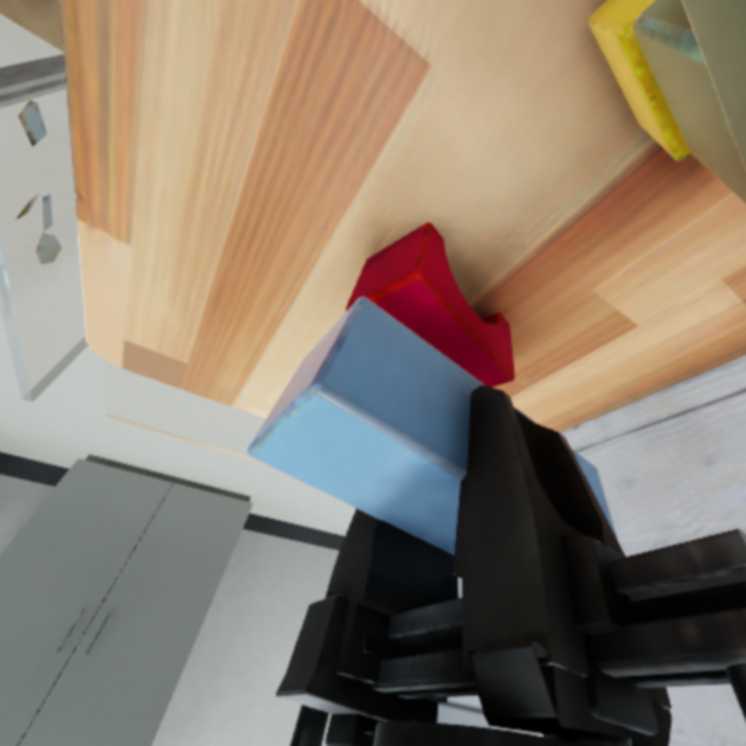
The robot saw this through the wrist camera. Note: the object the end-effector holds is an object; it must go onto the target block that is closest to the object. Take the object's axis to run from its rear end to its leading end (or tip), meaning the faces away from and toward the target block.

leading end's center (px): (461, 416)
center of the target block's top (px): (436, 350)
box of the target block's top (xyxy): [341, 271, 517, 402]
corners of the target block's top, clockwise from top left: (341, 313), (419, 271), (517, 382), (447, 402)
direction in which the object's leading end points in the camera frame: [0.10, -0.58, 0.81]
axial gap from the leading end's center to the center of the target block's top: 0.0244 m
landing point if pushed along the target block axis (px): (463, 350)
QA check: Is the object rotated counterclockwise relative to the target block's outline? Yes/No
Yes
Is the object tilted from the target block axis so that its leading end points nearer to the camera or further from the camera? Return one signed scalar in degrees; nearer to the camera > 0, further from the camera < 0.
-10
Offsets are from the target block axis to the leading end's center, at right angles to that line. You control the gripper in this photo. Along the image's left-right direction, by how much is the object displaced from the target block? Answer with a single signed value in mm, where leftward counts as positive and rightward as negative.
-9.3 mm
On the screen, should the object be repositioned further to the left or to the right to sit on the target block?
It should be repositioned further to the left.
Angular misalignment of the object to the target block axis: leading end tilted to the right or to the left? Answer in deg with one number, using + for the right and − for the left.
1
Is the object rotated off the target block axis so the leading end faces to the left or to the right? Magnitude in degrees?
right, 1 deg
